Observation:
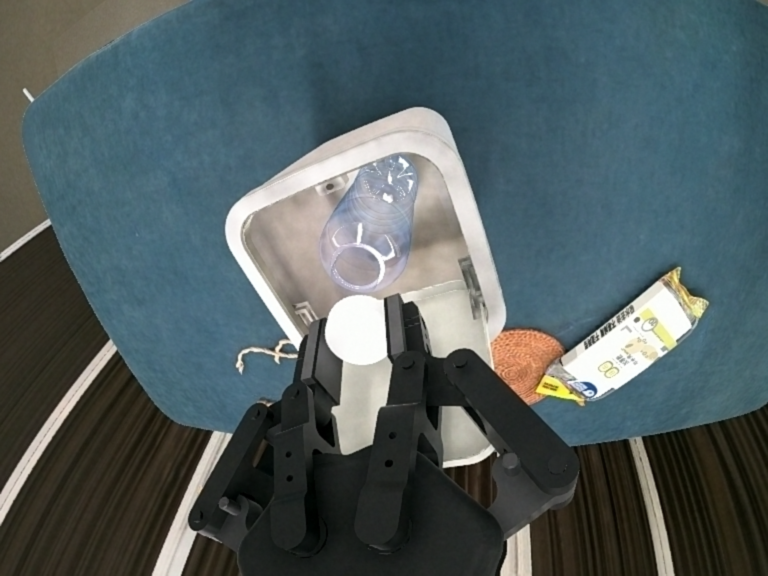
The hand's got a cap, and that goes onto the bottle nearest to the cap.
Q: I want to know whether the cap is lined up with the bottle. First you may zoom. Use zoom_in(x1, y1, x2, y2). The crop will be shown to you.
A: zoom_in(280, 190, 450, 360)
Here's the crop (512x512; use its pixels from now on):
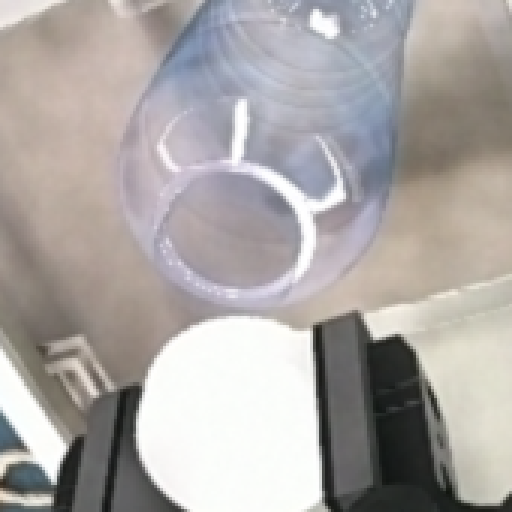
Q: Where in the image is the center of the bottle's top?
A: [233, 234]
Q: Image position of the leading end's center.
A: [245, 406]
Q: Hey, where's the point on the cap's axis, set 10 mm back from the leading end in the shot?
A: [239, 442]
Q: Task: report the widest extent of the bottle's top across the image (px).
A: 169 px
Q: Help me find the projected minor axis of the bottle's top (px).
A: 140 px
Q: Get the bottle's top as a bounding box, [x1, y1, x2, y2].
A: [151, 159, 316, 303]
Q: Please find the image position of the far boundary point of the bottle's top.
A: [213, 299]
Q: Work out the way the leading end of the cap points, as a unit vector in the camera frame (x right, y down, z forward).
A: [0.05, -0.45, 0.89]
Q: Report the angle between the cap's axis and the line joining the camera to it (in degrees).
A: 33°
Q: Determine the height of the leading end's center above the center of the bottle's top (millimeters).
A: 41 mm
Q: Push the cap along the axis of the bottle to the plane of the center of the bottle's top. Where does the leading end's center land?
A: [285, 261]
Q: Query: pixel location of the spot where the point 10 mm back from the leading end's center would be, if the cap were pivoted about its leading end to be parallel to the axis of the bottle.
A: [233, 450]
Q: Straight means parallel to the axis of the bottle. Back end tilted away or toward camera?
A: toward
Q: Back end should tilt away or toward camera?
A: away
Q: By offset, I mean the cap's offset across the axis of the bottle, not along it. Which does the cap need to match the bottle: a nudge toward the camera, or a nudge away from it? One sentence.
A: It needs a nudge toward the camera.
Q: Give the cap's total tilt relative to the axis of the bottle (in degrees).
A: 9°
